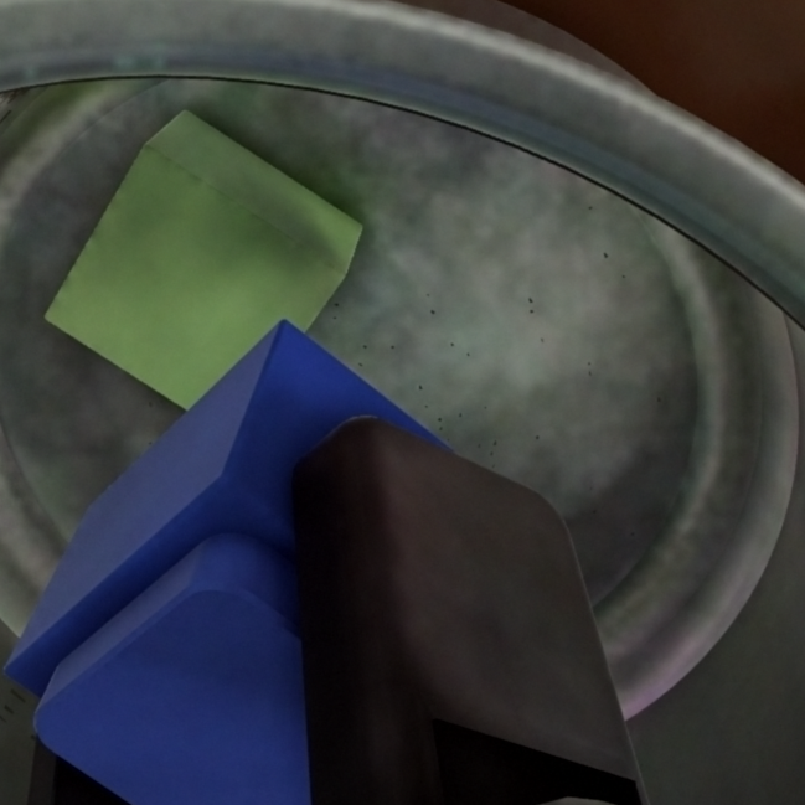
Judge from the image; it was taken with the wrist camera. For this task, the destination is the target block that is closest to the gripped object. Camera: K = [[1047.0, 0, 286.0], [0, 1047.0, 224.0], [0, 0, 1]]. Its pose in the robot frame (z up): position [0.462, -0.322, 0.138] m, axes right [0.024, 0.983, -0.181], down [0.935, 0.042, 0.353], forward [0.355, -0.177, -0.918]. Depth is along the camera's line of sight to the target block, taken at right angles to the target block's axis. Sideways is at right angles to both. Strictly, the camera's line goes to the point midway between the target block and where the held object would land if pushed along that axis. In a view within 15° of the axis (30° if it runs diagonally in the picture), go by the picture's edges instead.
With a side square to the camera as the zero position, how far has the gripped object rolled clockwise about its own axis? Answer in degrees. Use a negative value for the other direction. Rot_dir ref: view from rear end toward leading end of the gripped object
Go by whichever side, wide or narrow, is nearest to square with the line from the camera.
28

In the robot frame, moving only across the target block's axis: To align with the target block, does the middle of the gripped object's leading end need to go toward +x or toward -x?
+x

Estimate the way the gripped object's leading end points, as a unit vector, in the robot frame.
[-0.14, 0.04, -0.99]

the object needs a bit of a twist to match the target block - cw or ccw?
ccw

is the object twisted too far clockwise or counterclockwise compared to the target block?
clockwise

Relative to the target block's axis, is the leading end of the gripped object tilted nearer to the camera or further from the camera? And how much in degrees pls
8° nearer

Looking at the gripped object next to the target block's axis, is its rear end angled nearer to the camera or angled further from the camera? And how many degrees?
8° further

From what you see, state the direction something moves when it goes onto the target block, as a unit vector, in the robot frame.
[0.00, 0.00, -1.00]

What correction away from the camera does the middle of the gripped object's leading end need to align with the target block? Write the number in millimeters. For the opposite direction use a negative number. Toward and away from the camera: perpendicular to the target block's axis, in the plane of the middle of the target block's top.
11.0

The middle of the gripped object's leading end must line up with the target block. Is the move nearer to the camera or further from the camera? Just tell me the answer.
Further

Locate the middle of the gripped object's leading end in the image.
(314,521)

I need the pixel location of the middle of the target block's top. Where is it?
(188,298)

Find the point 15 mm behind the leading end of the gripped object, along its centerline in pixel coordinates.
(278,658)

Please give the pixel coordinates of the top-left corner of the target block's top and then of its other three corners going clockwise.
(143,142), (348,275), (229,439), (40,319)

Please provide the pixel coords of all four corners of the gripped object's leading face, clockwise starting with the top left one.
(87,506), (284,314), (570,539), (339,688)

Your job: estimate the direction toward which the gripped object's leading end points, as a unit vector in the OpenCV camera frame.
[0.22, -0.48, 0.85]

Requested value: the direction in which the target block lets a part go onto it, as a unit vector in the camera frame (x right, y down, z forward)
[0.18, -0.35, 0.92]

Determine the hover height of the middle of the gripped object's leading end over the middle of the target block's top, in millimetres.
47.7

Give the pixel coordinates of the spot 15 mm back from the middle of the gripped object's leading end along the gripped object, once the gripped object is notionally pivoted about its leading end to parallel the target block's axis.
(284,640)

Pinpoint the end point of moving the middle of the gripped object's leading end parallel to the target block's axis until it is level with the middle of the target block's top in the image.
(371,300)
